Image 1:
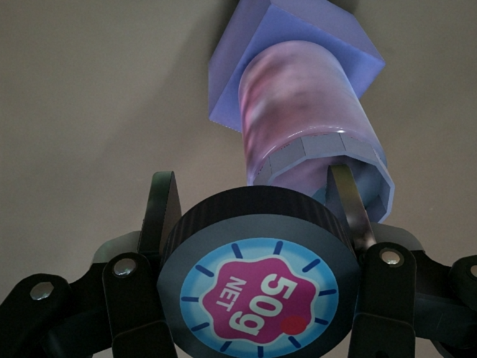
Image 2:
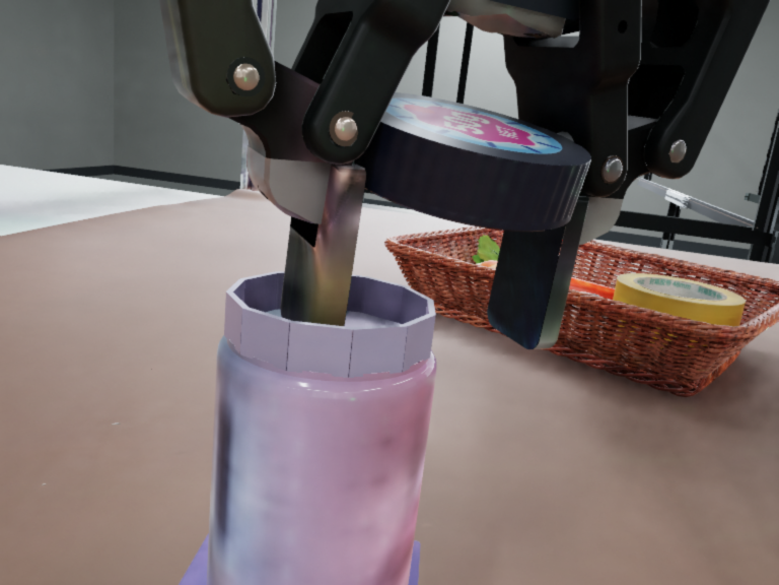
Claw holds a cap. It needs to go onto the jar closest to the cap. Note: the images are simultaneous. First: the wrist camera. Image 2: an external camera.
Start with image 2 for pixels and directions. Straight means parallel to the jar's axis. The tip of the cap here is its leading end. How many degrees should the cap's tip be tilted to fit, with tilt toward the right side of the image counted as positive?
7°
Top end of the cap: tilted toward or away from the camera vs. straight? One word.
toward
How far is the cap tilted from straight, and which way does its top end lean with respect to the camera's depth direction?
11 degrees, top end toward the camera
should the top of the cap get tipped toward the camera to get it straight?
no
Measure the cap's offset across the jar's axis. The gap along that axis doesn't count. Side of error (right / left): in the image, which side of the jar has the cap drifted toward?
Right
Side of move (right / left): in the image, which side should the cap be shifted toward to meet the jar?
Left
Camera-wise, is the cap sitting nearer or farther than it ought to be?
farther
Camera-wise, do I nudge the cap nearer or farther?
nearer
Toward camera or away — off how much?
6.8 mm away from the camera.
